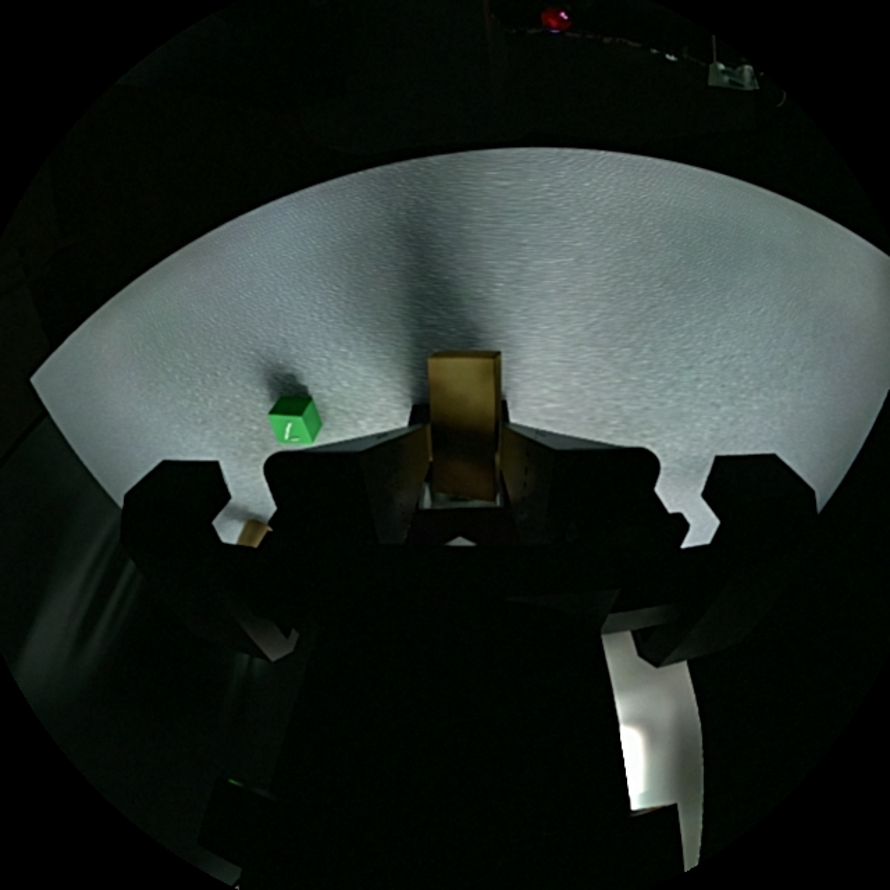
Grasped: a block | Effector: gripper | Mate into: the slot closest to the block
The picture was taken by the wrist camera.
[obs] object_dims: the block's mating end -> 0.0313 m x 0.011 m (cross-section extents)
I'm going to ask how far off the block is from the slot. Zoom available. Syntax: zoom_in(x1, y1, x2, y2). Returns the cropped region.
zoom_in(380, 330, 630, 580)
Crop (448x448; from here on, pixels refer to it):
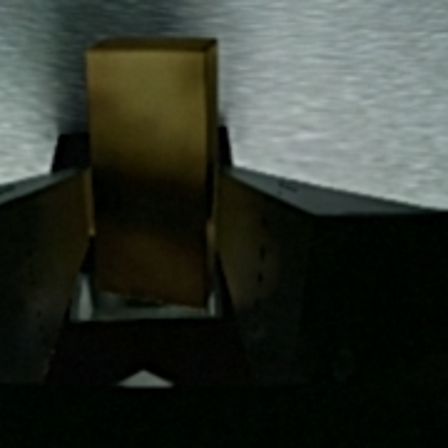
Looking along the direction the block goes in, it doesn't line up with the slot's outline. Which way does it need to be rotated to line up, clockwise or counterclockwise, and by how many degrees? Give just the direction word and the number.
counterclockwise 19
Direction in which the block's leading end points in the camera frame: [0.08, 0.87, 0.48]
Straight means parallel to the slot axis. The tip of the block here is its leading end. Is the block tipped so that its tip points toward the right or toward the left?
Its tip points toward the left.
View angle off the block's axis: 53°
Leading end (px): x=155, y=290
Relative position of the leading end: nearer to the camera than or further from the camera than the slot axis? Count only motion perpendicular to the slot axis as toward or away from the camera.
Nearer
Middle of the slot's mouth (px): x=146, y=295
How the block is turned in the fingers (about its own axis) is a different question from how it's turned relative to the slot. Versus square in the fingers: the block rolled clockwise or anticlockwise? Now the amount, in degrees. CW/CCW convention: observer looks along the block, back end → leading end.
19° clockwise
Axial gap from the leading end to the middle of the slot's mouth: 4.7 mm
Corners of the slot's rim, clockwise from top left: x=83, y=275, x=211, y=270, x=214, y=316, x=77, y=320
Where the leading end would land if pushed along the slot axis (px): x=156, y=301
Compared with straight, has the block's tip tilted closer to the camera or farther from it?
Closer to the camera.
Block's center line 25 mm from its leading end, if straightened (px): x=148, y=222
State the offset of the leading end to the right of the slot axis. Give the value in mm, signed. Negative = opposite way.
2.5
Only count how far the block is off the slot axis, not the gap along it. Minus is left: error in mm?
2.5 mm
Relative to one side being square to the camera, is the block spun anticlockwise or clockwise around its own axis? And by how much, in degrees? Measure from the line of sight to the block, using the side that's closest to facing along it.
22° clockwise
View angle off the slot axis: 41°
